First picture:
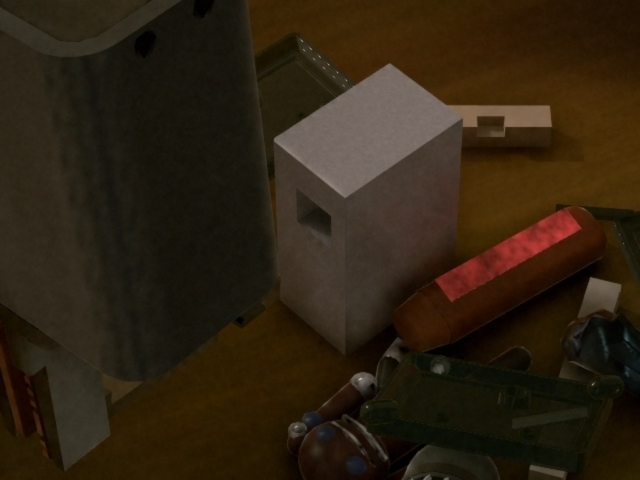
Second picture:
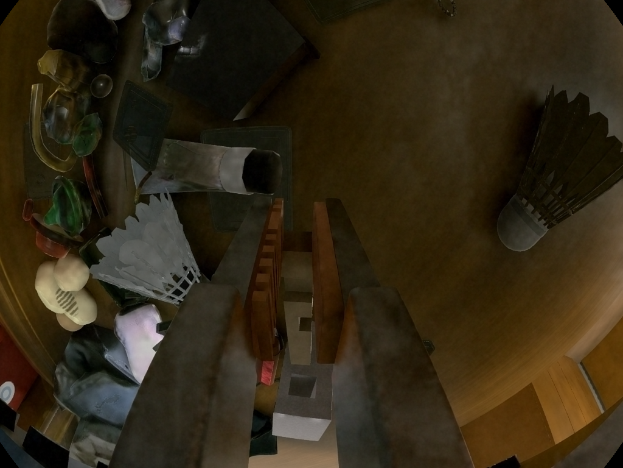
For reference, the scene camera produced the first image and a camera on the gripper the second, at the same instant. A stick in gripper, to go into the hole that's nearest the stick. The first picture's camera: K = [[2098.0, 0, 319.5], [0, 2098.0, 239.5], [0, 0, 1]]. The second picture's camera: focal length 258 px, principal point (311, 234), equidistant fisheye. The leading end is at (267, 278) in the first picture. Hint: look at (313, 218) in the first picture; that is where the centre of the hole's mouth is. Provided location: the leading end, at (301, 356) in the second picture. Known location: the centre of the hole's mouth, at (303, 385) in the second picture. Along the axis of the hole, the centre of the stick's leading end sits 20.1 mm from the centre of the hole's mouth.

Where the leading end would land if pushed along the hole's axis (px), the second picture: (297, 375)
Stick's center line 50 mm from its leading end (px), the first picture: (133, 370)
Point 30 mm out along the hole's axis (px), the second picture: (310, 356)
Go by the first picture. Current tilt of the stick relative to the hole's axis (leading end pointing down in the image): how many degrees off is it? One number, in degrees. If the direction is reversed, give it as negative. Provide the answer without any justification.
0
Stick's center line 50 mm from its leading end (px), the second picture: (298, 292)
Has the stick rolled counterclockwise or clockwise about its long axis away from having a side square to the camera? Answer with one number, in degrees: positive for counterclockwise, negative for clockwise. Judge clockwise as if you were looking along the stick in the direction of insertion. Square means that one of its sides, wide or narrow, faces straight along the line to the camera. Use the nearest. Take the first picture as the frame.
36
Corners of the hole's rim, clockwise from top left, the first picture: (296, 187), (331, 216), (331, 249), (297, 221)
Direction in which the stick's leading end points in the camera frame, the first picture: [0.66, -0.46, 0.60]
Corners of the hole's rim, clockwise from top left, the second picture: (291, 373), (317, 376), (315, 398), (288, 394)
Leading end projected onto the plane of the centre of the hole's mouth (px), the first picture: (323, 240)
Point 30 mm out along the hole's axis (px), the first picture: (229, 276)
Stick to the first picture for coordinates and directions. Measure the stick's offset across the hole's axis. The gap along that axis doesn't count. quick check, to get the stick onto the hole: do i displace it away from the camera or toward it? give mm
toward the camera, 3 mm
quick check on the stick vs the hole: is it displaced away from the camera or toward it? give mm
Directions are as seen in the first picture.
away from the camera, 3 mm
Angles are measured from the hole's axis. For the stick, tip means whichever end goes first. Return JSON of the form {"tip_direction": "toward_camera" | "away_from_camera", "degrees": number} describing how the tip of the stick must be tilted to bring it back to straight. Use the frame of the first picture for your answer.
{"tip_direction": "toward_camera", "degrees": 11}
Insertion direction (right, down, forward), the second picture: [-0.13, 0.86, 0.49]
